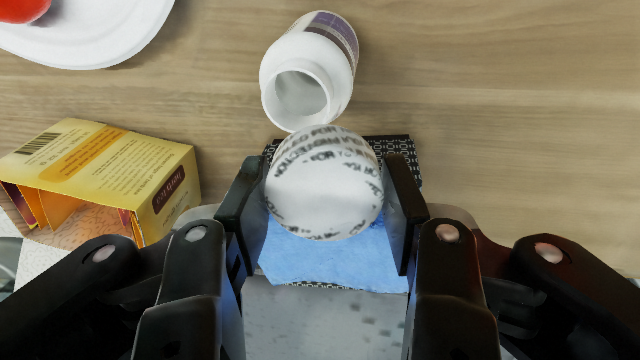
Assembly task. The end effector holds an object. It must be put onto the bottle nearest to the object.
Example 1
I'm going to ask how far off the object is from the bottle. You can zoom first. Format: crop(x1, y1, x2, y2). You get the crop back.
crop(220, 0, 500, 280)
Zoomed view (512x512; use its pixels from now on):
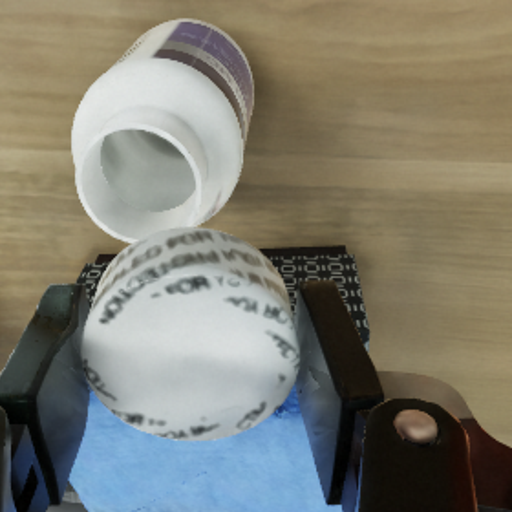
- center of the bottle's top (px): x=138, y=188
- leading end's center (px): x=193, y=311
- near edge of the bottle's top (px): x=157, y=127
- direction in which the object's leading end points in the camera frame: [0.02, -0.60, 0.80]
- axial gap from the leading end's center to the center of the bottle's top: 0.033 m
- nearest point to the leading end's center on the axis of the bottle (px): x=99, y=261
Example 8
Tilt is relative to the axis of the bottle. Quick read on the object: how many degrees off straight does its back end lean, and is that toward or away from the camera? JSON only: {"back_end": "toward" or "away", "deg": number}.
{"back_end": "toward", "deg": 3.6}
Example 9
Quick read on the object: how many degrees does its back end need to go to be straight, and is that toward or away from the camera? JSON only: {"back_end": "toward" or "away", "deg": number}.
{"back_end": "away", "deg": 3.6}
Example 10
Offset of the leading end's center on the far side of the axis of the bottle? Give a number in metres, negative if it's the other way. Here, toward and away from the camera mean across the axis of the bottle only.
0.003
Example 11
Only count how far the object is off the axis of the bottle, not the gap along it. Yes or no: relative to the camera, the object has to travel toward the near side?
Yes
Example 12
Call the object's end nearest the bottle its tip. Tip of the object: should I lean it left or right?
Right.
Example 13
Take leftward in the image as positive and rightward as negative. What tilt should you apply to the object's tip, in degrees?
-7.0°
